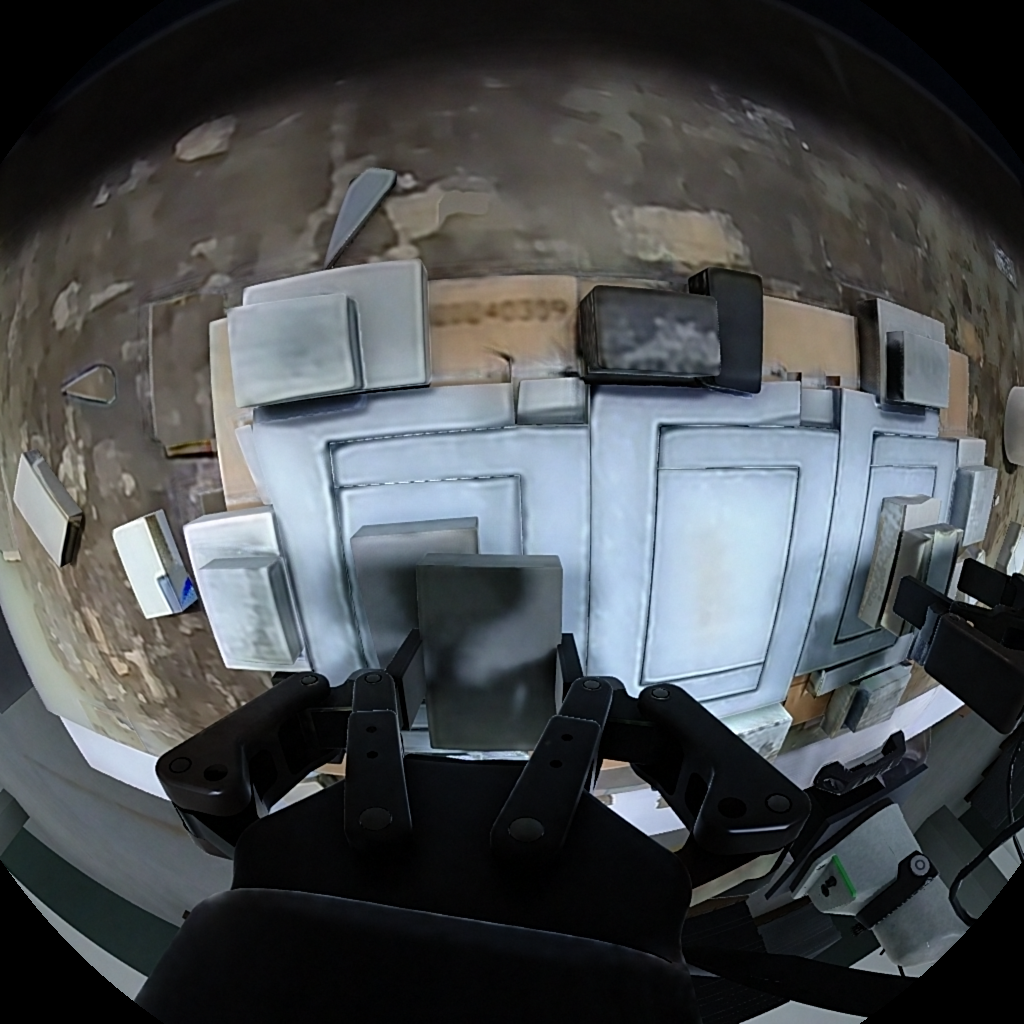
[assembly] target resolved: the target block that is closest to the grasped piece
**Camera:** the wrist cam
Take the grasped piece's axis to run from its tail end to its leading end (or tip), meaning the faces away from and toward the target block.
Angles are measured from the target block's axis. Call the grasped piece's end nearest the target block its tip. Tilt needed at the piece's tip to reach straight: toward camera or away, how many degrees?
Toward, 6°
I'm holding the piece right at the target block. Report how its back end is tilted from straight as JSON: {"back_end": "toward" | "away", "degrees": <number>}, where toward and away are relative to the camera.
{"back_end": "toward", "degrees": 6}
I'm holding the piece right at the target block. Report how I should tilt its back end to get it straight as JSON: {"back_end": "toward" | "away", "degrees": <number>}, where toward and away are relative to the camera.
{"back_end": "away", "degrees": 6}
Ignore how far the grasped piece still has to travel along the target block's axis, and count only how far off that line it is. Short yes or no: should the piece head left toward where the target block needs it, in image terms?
Yes
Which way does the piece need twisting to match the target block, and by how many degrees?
Counterclockwise, 3°
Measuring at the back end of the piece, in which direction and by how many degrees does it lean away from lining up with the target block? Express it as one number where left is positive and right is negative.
+5°
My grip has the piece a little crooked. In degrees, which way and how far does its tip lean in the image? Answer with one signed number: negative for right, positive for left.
-5°
